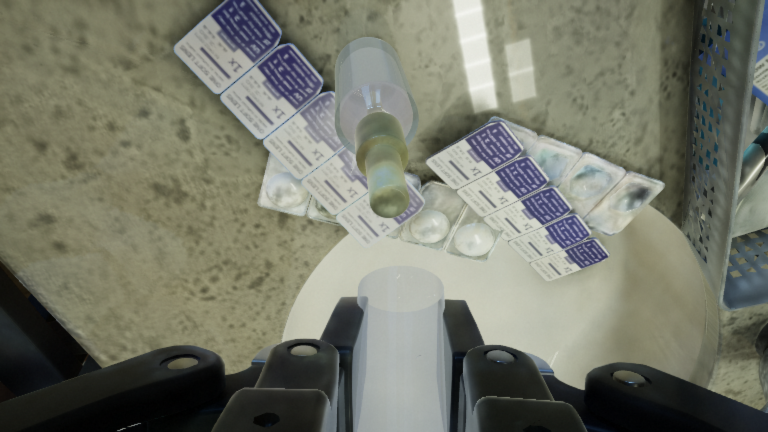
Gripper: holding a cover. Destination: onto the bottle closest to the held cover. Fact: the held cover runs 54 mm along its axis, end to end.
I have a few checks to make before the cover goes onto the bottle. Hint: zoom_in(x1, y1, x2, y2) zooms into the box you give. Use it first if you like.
zoom_in(240, 42, 630, 432)
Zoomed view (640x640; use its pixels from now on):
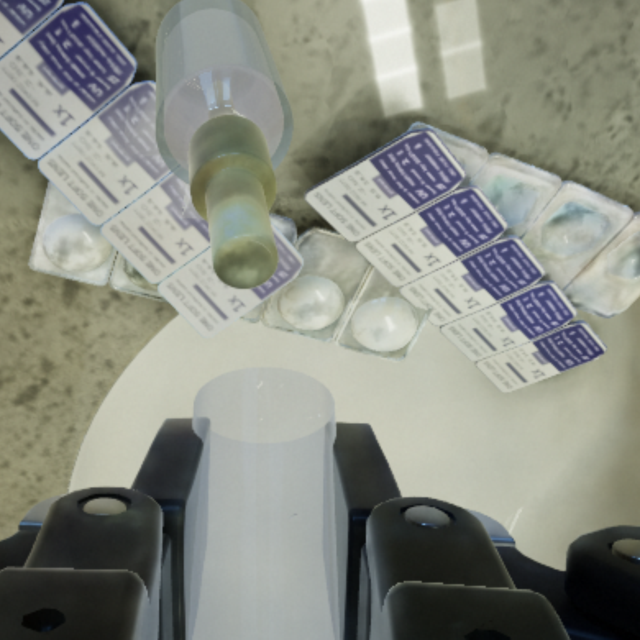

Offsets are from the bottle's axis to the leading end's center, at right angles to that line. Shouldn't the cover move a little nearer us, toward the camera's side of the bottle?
Yes

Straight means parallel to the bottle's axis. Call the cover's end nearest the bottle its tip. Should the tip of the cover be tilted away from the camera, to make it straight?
Yes

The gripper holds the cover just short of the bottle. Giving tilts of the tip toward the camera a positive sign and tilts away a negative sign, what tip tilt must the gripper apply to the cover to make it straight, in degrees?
-14°

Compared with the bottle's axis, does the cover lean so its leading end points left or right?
right

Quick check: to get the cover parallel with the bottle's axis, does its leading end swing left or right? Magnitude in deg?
left, 7°

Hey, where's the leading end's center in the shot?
(263, 407)

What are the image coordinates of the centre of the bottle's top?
(246, 264)

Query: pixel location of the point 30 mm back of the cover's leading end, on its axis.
(263, 608)

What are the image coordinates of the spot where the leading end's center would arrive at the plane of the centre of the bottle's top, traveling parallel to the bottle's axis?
(246, 287)
